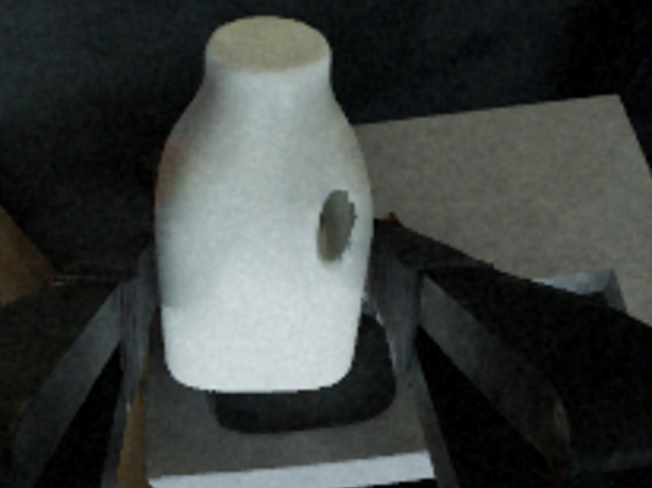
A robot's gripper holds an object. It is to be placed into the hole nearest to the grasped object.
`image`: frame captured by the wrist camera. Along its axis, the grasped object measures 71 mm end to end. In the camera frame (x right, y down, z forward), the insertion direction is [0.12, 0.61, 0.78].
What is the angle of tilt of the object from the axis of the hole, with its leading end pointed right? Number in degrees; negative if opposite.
-12
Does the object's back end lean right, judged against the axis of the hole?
yes
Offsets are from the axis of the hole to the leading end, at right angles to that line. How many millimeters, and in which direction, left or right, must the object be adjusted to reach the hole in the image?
7.5 mm, right
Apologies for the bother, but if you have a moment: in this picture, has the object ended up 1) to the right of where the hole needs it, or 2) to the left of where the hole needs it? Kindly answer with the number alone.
2
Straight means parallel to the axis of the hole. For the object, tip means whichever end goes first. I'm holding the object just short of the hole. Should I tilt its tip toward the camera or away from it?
Away from the camera.
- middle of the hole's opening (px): [299, 359]
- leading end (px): [258, 338]
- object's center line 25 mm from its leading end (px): [260, 254]
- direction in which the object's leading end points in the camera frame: [-0.03, 0.81, 0.59]
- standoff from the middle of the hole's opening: 0.0126 m
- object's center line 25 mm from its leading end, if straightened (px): [240, 283]
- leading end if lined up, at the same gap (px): [293, 336]
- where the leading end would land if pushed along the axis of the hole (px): [265, 361]
